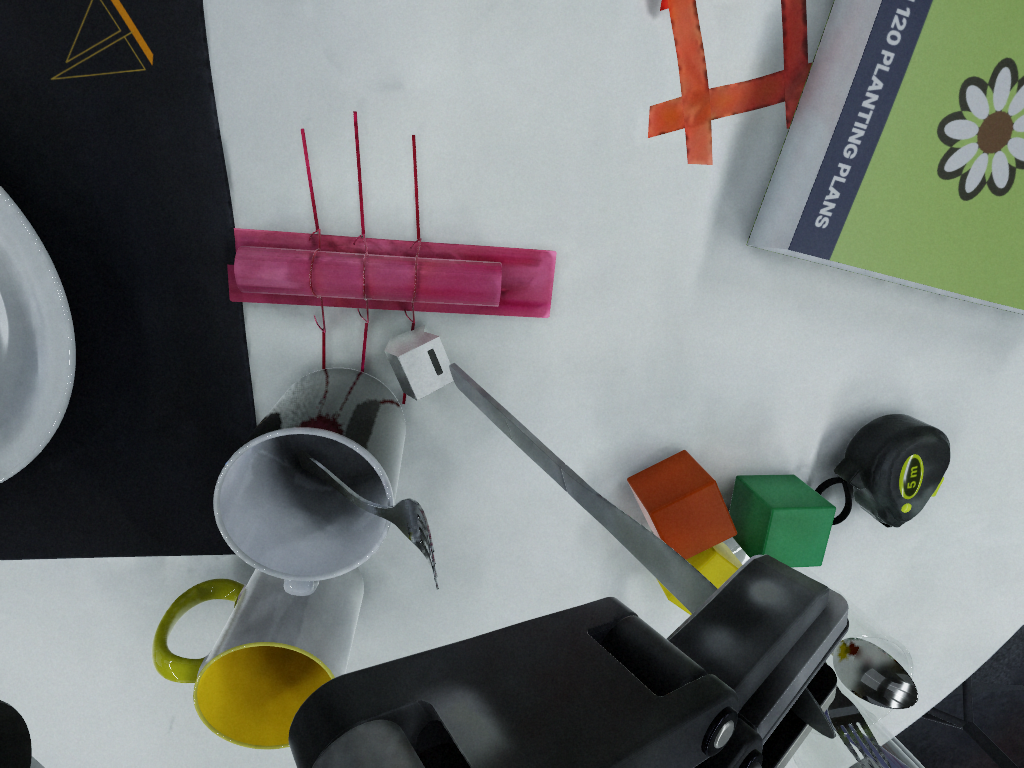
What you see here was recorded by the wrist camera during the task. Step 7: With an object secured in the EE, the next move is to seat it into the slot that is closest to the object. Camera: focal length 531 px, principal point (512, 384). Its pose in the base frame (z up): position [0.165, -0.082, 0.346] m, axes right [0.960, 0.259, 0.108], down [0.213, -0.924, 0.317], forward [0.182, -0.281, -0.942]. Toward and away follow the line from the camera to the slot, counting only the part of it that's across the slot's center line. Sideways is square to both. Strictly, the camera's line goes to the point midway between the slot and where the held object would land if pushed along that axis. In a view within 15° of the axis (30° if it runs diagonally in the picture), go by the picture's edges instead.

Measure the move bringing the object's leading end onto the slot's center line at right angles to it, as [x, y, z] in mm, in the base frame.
[1.3, 1.5, -0.8]

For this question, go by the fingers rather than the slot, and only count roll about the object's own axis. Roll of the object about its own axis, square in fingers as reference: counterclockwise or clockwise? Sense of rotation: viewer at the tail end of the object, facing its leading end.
Counterclockwise

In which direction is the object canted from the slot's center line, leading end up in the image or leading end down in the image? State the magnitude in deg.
9° up

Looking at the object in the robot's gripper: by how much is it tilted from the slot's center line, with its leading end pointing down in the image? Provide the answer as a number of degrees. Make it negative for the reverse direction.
-9

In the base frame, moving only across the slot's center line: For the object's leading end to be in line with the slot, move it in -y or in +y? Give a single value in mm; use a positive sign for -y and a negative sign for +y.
-1.5

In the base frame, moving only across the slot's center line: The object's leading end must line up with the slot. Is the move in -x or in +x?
+x

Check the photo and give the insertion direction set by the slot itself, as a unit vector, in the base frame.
[-0.37, -0.19, -0.91]

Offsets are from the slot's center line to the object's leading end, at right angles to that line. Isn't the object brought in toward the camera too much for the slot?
Yes

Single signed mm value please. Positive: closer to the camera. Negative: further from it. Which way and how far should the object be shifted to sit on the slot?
-1.1

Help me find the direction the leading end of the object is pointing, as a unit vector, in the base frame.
[-0.35, -0.03, -0.94]

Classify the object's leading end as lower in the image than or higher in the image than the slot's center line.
Lower

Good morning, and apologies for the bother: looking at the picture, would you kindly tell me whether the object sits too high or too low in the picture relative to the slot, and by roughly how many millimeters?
Too low, by 1.9 mm
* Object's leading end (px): (454, 373)
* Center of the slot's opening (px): (435, 362)
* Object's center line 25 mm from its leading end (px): (471, 390)
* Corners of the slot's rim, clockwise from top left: (426, 351), (433, 348), (443, 372), (437, 376)
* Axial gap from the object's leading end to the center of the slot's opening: 30.8 mm
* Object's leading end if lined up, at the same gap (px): (457, 371)
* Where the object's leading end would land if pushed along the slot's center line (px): (432, 364)
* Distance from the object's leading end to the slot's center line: 2.2 mm
